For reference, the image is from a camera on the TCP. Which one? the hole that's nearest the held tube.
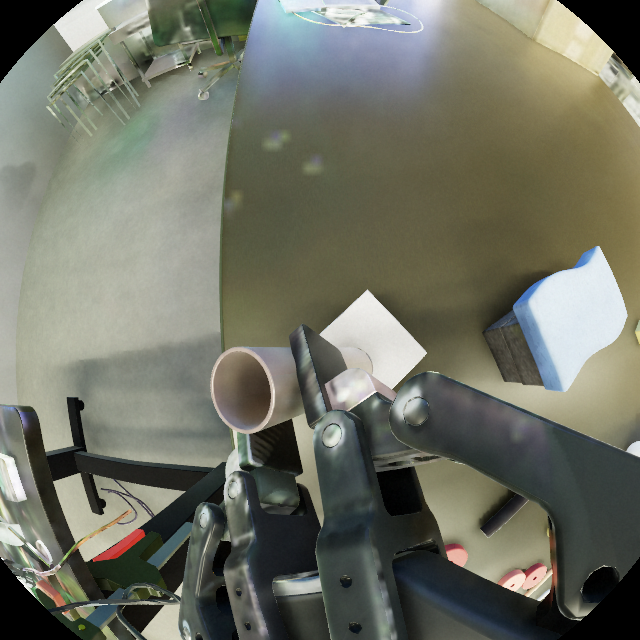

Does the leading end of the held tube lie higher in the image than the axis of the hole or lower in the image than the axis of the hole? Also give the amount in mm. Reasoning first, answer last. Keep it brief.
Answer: Leading end at (351, 369), hole at (350, 368)
Gap along the axis ≈ 4.9 mm
Pushed straight in, it lands at (350, 369)
Its miss has a component of 0.4 px toward the bottom of the picture
Scale that way ≈ 1.73 px/mm
Offset = 0.4 / 1.73 = 0.2 mm
Answer: lower, 0.2 mm
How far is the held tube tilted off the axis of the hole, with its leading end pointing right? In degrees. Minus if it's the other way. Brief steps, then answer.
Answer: Leading end at (351, 369)
50 mm back along its center line: (307, 378)
If it were straight, that would be at (360, 371)
The difference has a component of 52.9 px left
At about 2.61 px/mm, that's 52.9 / 2.61 = 20.3 mm
Its rear end leans asin(20.3 / 50) = 24° that way, so its leading end points right
Answer: 24
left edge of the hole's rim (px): (328, 369)
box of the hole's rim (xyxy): [328, 346, 373, 391]
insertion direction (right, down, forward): [0.04, 0.16, 0.99]
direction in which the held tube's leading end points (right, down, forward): [0.44, 0.09, 0.89]
